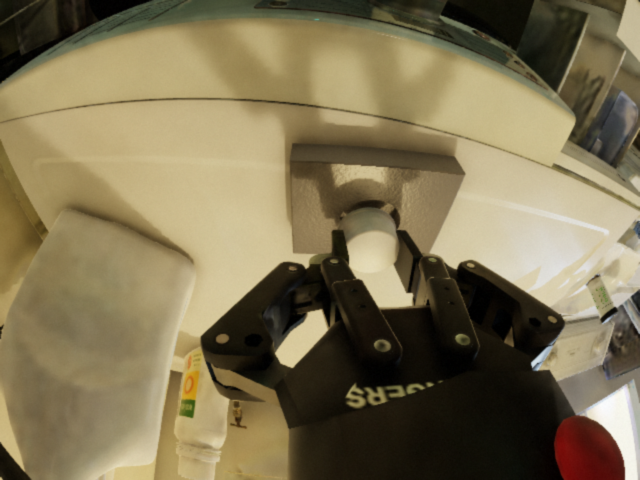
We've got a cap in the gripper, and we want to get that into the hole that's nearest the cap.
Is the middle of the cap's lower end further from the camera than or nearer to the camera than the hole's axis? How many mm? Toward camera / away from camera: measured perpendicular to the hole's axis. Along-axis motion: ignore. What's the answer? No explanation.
0.3 mm further

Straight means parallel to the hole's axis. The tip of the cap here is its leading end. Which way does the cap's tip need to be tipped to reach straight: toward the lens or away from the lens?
Toward the lens, by 9.3°.

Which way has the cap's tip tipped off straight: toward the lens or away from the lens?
Away from the lens, by 9.3°.

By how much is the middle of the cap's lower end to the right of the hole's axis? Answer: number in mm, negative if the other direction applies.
-2.8

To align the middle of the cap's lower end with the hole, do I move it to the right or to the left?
right
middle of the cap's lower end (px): (366, 232)
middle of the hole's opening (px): (369, 223)
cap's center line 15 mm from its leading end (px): (369, 247)
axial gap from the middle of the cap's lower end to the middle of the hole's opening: 6.7 mm
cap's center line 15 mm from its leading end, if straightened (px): (369, 250)
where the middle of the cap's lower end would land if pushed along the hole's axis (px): (365, 224)
